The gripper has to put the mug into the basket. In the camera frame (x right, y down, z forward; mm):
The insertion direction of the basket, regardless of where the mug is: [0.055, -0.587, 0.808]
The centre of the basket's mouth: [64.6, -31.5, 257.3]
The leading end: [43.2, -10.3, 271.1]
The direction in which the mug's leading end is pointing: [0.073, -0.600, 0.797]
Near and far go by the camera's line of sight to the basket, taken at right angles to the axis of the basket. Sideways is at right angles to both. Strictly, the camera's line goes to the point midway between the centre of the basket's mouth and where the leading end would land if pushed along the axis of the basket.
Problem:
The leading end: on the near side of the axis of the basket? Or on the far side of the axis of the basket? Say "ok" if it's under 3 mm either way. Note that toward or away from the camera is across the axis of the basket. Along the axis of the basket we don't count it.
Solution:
Far side
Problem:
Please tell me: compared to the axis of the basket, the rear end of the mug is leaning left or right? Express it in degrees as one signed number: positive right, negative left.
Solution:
-1
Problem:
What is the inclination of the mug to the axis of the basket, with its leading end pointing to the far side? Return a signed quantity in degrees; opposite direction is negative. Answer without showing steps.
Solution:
-1
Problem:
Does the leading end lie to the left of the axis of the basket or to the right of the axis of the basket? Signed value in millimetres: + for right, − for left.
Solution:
-27.7
